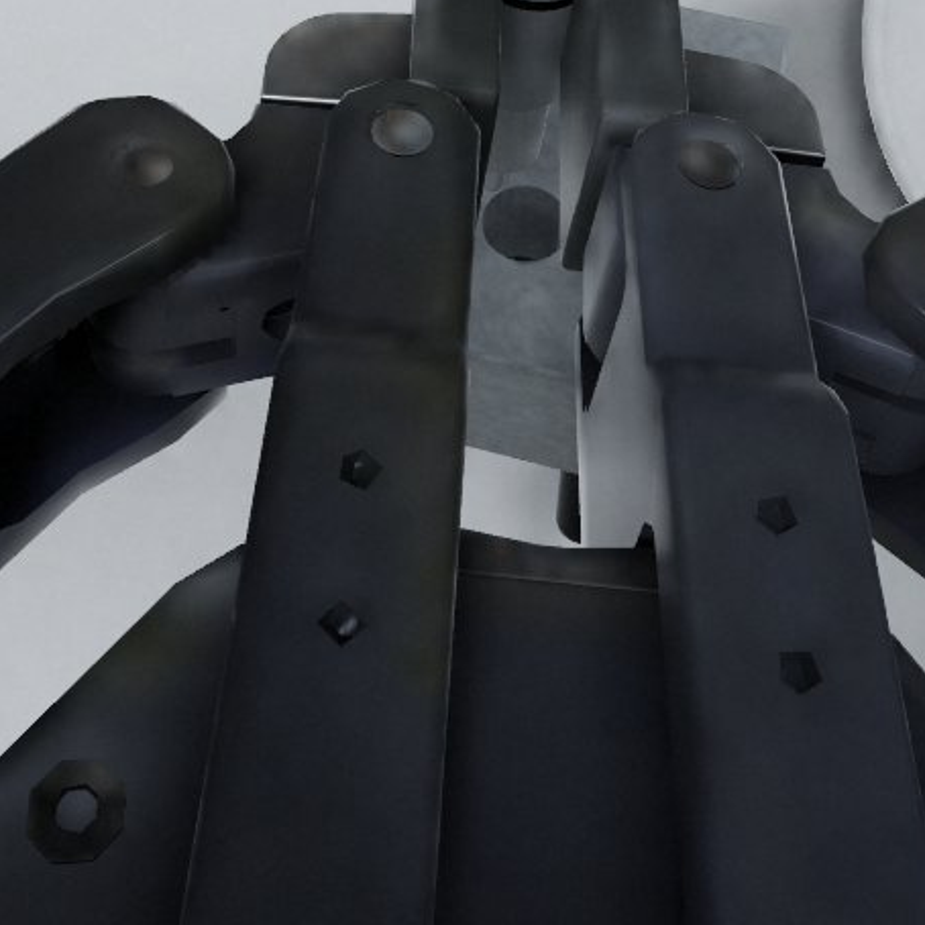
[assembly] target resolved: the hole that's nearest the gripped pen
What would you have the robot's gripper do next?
Swing the gripped pen's rear end 4° left and 10° to the near side, pivoting on its leading end. Move the gripped pen 4.4 mm right and 0.6 mm to the near side. Then guide it straight in.
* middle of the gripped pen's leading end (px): (490, 188)
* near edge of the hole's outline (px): (522, 262)
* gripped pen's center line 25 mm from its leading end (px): (518, 28)
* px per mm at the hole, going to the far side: 7.4

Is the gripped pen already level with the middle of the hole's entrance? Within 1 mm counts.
no
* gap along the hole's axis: 6.2 mm
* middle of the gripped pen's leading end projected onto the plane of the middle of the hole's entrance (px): (488, 215)
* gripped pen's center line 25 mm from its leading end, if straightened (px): (498, 59)
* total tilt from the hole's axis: 11°
